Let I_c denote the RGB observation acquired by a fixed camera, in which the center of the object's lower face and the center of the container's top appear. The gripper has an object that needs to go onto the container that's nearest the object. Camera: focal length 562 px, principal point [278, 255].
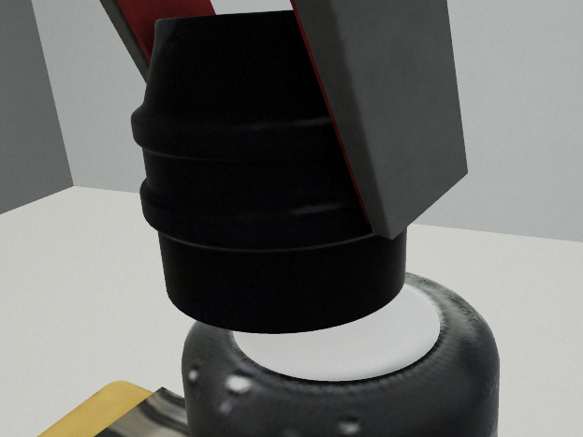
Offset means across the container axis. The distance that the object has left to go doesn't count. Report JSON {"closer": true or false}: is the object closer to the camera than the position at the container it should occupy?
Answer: {"closer": false}

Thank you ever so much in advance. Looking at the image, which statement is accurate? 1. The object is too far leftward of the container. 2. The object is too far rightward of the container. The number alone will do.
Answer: 1

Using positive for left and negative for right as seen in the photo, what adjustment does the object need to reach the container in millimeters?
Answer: -11 mm

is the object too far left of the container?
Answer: yes
